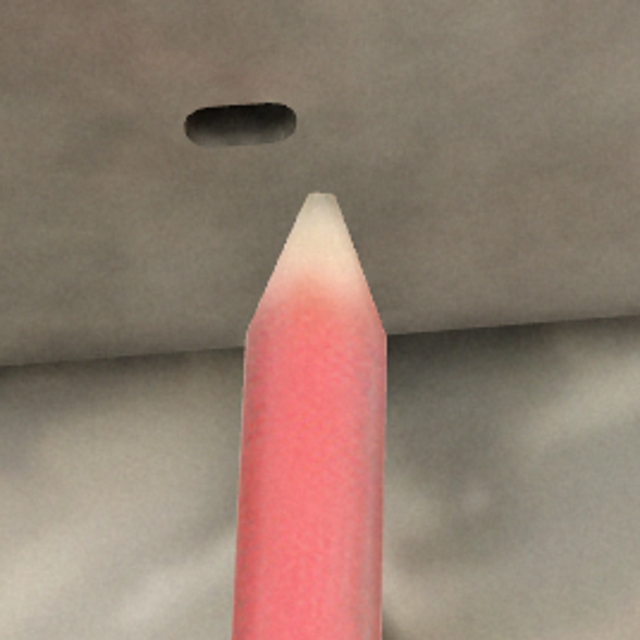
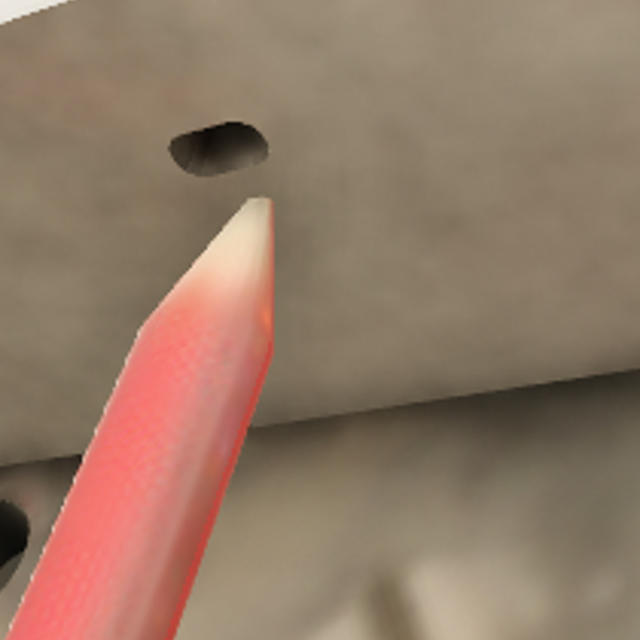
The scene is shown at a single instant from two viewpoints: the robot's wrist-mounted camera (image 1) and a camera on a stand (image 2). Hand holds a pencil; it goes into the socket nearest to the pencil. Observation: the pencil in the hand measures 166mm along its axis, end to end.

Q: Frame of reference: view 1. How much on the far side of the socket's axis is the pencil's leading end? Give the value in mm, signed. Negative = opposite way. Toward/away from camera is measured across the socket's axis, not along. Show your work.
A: View 1: leading end at (321, 197), socket at (241, 125)
View 2: leading end at (260, 202), socket at (218, 149)
Let g be the gap along the axis, d the offset away from view 1's camera, and s the offset to the right in view 1
s ≈ 6.8 mm
In view 1 it looks 7.0 mm out along the axis: 0.78 g + 0.62 d - 0.02 s = 7.0
In view 2 it looks 5.2 mm across the axis (right is positive): 0.74 d + 0.67 s = 5.2
Solving: g = 8.5 mm, d = 0.9 mm
Final answer: 0.9
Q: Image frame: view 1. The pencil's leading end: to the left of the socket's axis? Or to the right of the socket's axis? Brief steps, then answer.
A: Leading end at (321, 197), socket at (241, 125)
Gap along the axis ≈ 8.4 mm
Pushed straight in, it lands at (312, 124)
Its miss has a component of 71.2 px to the right
Scale that way ≈ 10.4 px/mm
Offset = 71.2 / 10.4 = 6.8 mm
Final answer: right
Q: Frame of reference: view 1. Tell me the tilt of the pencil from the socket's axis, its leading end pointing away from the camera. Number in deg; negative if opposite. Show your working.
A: If it were straight, the pencil would be seen about 55° from end-on
It's seen about 57° from end-on
Its rear end leans 57 - 55 = 2° further from the camera, so its leading end points nearer to the camera
Final answer: -2
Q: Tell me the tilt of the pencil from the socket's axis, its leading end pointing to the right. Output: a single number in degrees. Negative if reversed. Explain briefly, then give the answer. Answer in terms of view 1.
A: Leading end at (321, 197)
30 mm back along its center line: (311, 492)
If it were straight, that would be at (356, 484)
The difference has a component of 44.9 px to the left
At about 11.4 px/mm, that's 44.9 / 11.4 = 3.9 mm
Its rear end leans asin(3.9 / 30) = 7° that way, so its leading end points to the right
Final answer: 7
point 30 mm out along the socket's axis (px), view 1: (268, 403)
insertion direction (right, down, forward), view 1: [-0.11, -0.93, 0.35]
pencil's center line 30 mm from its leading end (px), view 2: (137, 513)
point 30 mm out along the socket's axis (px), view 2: (125, 411)
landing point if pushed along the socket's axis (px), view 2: (279, 138)
